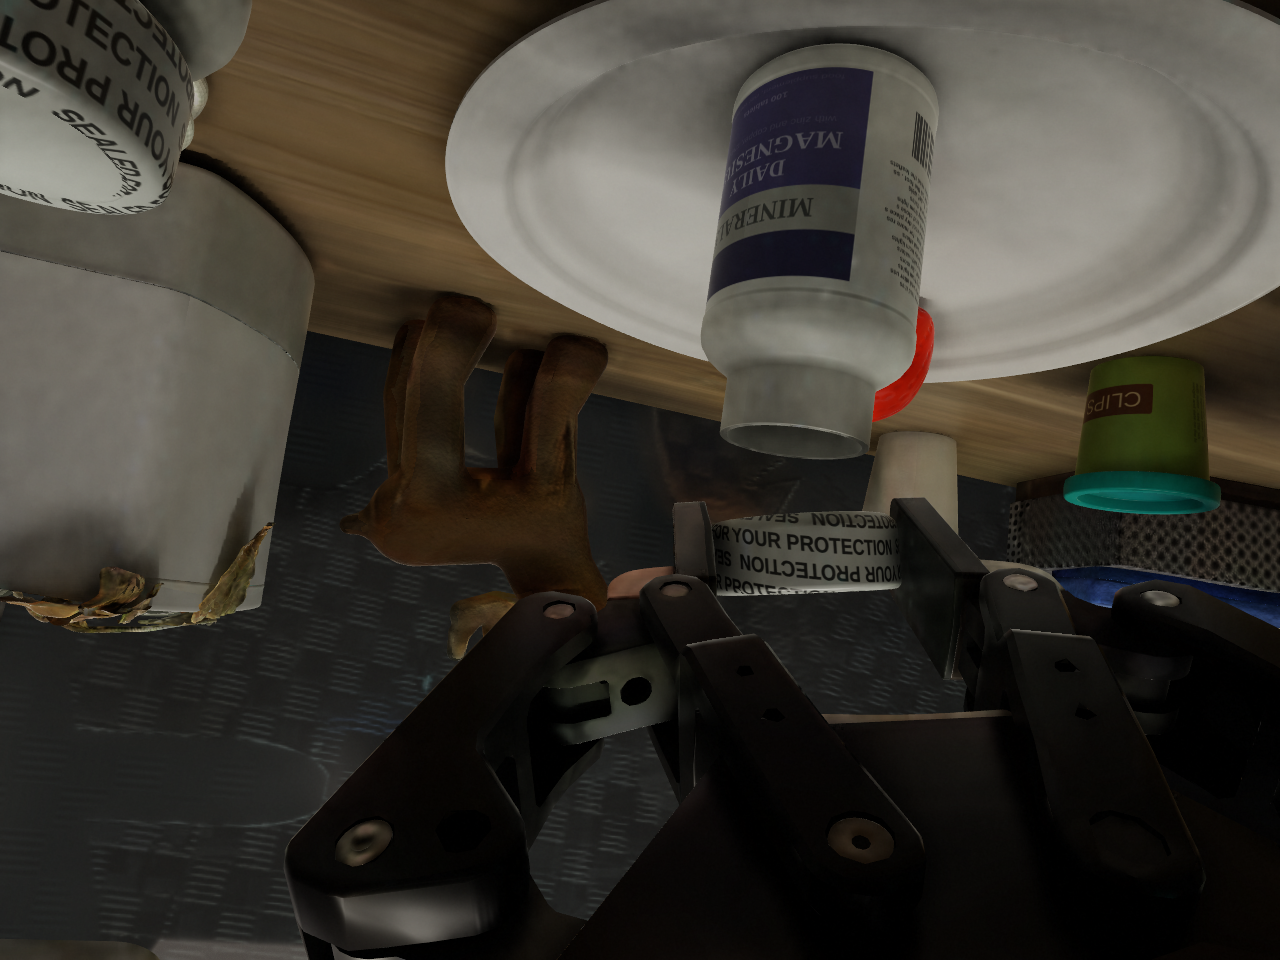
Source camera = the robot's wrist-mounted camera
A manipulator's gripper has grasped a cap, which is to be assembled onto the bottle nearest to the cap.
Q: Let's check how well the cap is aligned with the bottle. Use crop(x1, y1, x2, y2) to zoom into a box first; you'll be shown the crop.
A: crop(620, 350, 960, 690)
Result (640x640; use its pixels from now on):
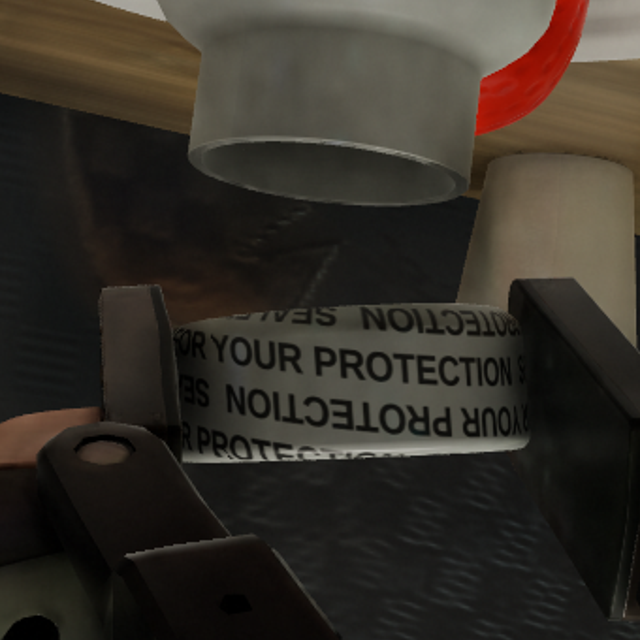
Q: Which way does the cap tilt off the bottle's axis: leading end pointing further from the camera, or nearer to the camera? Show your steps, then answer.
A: If it were straight, the cap would be seen about 83° from end-on
It's seen about 86° from end-on
Its rear end leans 86 - 83 = 3° further from the camera, so its leading end points nearer to the camera
Answer: Nearer
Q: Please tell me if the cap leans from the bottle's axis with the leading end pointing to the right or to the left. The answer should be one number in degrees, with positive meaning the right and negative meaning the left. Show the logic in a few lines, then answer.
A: Leading end at (336, 320)
10 mm back along its center line: (342, 408)
If it were straight, that would be at (325, 407)
The difference has a component of 16.9 px to the right
At about 9.09 px/mm, that's 16.9 / 9.09 = 1.9 mm
Its rear end leans asin(1.9 / 10) = 11° that way, so its leading end points to the left
Answer: -11
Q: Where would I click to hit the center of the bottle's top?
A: (325, 175)
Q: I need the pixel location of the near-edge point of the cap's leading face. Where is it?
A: (342, 304)
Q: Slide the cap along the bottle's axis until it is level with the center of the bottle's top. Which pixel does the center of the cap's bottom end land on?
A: (353, 179)
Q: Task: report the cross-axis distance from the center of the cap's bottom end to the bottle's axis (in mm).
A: 3.3
